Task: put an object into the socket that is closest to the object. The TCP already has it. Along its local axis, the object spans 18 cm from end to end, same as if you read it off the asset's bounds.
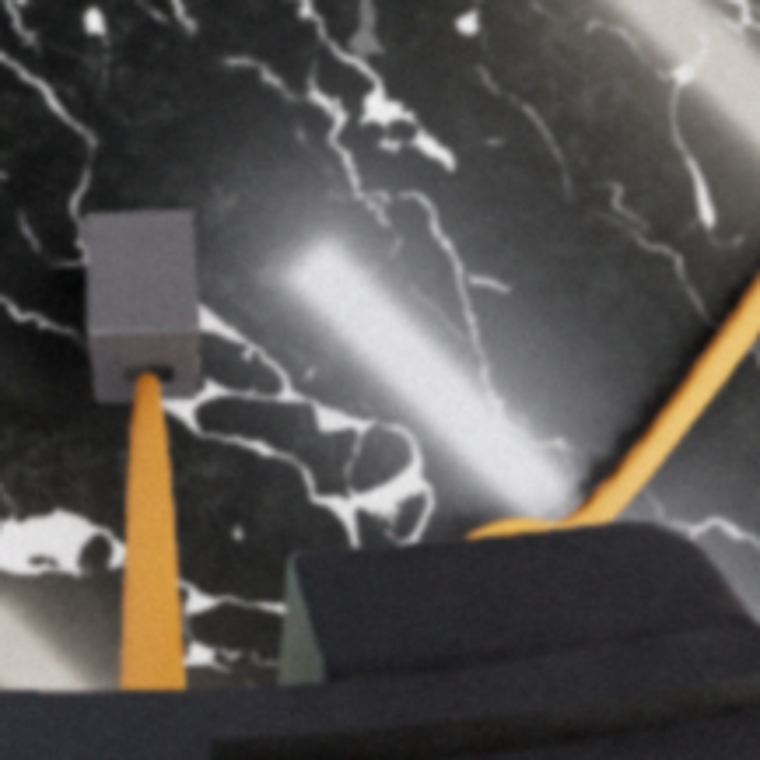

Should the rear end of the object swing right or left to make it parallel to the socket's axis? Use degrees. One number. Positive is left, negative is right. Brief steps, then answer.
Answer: Leading end at [147, 376]
50 mm back along its center line: [151, 586]
If it were straight, that would be at [156, 637]
The difference has a component of 3.4 px left
At about 6.19 px/mm, that's 3.4 / 6.19 = 0.5 mm
Its rear end leans asin(0.5 / 50) = 1° that way, so its leading end points right
Answer: -1
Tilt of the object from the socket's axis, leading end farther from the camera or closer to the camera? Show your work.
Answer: If it were straight, the object would be seen about 66° from end-on
It's seen about 42° from end-on
Its rear end leans 66 - 42 = 24° closer to the camera, so its leading end points farther from the camera
Answer: Farther
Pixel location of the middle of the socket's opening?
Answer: [148, 375]
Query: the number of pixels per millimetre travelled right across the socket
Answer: 5.4
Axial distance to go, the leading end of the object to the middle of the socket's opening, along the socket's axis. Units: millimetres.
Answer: 0.9 mm
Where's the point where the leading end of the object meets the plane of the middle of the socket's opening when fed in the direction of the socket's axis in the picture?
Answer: [147, 371]
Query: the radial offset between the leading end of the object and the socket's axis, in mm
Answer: 1.5 mm
